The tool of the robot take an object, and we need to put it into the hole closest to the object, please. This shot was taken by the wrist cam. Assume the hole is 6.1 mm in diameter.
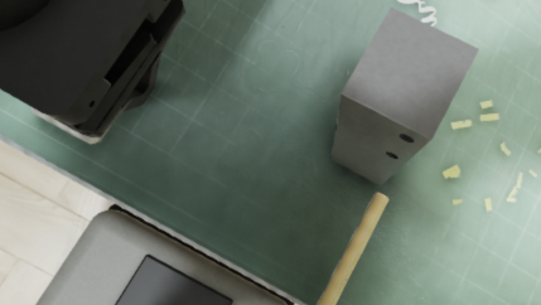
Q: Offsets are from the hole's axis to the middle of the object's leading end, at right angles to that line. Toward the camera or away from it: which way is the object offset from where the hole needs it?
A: Toward
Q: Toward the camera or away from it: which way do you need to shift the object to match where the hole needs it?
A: Away
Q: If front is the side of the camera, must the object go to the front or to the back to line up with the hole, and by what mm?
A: To the back, 8 mm.
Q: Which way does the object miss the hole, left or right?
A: right
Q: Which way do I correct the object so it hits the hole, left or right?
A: left
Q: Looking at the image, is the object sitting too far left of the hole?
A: No
